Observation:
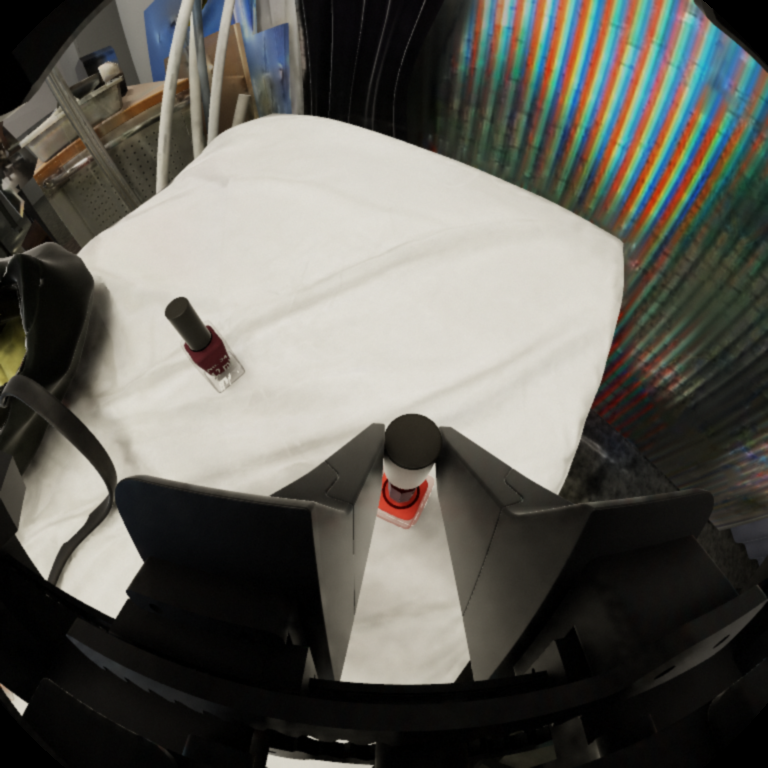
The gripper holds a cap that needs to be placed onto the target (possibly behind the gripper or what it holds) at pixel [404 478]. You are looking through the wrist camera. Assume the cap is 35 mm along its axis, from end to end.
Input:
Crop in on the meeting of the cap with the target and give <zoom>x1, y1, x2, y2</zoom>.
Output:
<zoom>350, 430, 450, 530</zoom>
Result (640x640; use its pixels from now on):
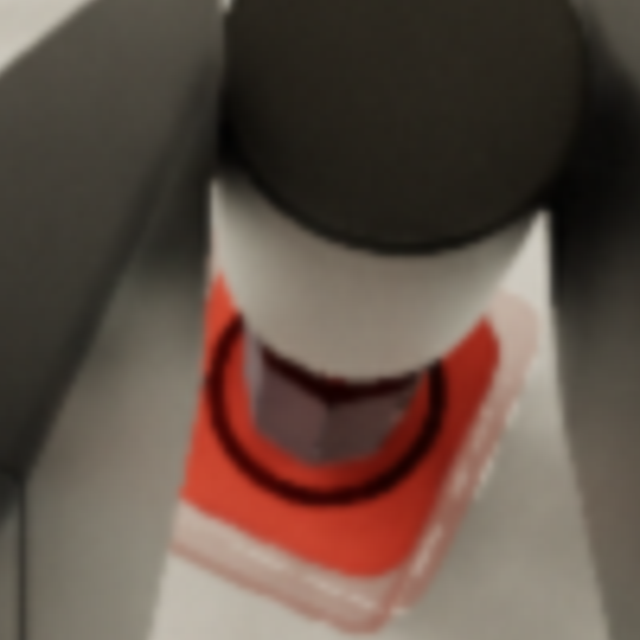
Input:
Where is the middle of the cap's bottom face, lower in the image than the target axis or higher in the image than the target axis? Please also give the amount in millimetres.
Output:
Higher, 2 mm
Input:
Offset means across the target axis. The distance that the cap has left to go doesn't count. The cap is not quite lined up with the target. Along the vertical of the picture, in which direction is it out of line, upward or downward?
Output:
Upward
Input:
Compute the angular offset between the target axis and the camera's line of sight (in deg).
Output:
12°
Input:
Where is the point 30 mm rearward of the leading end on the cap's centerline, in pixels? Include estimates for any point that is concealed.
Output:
[397, 96]
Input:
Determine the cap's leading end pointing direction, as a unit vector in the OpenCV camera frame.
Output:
[0.01, 0.45, 0.89]
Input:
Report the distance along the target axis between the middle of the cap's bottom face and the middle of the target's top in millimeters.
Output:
Hard to tell when looking along the axis: probably 0 to 14 mm. A side view would help.
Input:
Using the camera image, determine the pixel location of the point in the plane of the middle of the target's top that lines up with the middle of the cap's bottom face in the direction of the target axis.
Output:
[353, 272]
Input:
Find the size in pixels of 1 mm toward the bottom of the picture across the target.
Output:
15.6
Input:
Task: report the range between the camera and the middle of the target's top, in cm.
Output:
13.9 cm
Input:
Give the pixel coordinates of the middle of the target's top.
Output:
[348, 307]
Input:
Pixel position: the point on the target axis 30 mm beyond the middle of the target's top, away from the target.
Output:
[380, 187]
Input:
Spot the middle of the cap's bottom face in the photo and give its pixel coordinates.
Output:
[362, 240]
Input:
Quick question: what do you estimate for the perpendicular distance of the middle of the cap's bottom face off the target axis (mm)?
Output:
2 mm
